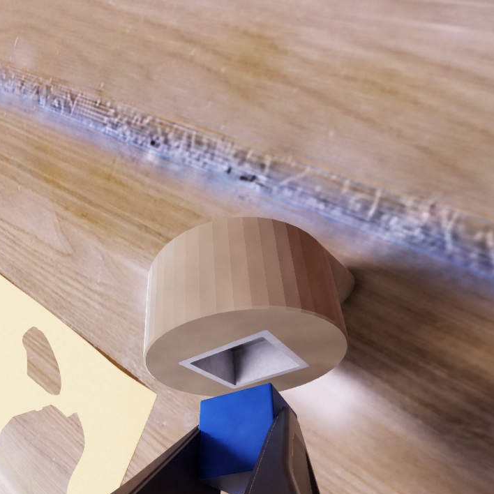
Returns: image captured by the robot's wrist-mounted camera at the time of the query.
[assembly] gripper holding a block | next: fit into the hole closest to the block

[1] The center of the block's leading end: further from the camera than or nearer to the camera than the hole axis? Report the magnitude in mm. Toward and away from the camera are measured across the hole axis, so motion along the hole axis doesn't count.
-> Further, 5.0 mm
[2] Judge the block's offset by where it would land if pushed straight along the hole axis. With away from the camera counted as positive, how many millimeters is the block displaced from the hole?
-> 5.0 mm
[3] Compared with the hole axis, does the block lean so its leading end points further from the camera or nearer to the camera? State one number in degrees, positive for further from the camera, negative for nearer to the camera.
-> 10
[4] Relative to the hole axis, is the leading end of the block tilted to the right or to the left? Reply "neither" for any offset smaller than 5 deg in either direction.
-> neither
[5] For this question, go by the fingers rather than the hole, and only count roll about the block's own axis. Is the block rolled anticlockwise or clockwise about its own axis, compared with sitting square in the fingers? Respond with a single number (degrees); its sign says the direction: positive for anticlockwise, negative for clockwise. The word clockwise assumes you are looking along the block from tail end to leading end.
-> 3
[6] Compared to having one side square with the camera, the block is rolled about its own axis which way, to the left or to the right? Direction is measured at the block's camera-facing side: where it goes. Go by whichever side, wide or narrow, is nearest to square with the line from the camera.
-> Left
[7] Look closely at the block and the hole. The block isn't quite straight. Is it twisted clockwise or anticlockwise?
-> clockwise
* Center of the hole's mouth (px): (246, 364)
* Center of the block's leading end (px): (250, 407)
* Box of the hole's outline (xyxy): [189, 336, 300, 385]
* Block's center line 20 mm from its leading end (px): (252, 466)
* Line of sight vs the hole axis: 66 deg
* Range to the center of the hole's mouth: 11.3 cm
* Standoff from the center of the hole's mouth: 13.9 mm
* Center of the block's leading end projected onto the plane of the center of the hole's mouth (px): (247, 370)
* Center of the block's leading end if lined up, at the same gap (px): (250, 403)
